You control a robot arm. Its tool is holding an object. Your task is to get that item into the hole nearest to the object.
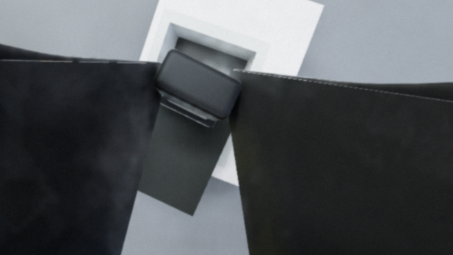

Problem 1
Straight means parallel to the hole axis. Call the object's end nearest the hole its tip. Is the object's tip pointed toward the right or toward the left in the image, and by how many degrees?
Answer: Toward the left, 9°
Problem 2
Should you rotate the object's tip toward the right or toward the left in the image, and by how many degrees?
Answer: Toward the right, 9°
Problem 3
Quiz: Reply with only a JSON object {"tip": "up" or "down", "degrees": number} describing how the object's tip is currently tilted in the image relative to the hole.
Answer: {"tip": "down", "degrees": 9}
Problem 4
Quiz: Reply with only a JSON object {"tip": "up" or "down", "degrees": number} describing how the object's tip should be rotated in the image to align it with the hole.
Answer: {"tip": "up", "degrees": 9}
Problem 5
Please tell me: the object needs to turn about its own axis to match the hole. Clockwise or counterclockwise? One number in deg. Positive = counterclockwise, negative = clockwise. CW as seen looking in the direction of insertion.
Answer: 6
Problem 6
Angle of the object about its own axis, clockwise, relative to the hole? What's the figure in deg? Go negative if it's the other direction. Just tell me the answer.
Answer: 6
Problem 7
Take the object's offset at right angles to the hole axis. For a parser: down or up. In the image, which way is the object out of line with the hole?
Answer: down
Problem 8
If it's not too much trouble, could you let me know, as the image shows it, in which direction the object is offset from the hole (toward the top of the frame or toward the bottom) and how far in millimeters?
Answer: Toward the bottom of the frame, 29.5 mm
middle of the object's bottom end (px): (173, 136)
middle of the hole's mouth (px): (194, 88)
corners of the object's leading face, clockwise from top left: (156, 63), (242, 105), (192, 215), (98, 170)
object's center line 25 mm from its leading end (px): (170, 140)
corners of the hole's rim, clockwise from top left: (169, 22), (256, 52), (218, 153), (135, 122)
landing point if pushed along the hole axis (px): (179, 130)
